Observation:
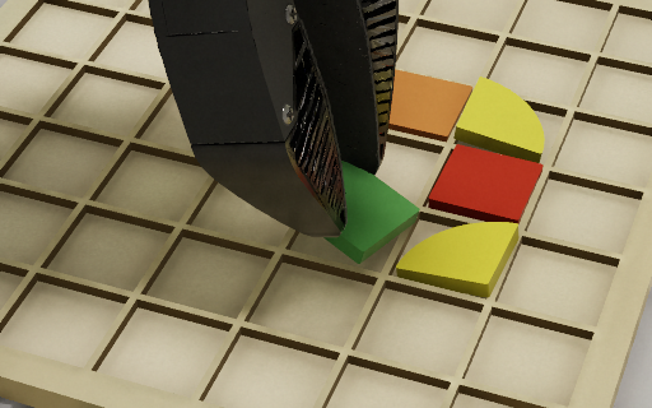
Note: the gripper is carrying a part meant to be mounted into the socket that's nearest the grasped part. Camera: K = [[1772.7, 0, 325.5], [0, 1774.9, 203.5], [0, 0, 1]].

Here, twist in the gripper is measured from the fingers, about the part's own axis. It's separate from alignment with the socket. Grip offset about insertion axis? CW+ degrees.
+18°
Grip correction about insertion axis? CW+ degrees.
-18°
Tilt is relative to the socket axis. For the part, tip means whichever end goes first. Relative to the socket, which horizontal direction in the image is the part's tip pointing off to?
Left
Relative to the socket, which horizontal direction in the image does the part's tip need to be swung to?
Right
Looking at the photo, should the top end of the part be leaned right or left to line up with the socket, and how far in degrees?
Left, 13°
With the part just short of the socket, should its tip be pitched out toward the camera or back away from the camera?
Out toward the camera
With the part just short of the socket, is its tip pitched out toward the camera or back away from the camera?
Back away from the camera
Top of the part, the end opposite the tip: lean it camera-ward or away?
Away
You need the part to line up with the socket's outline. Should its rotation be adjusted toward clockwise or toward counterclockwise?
It should be adjusted toward counterclockwise.
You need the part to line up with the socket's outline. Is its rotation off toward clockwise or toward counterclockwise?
It's off toward clockwise.
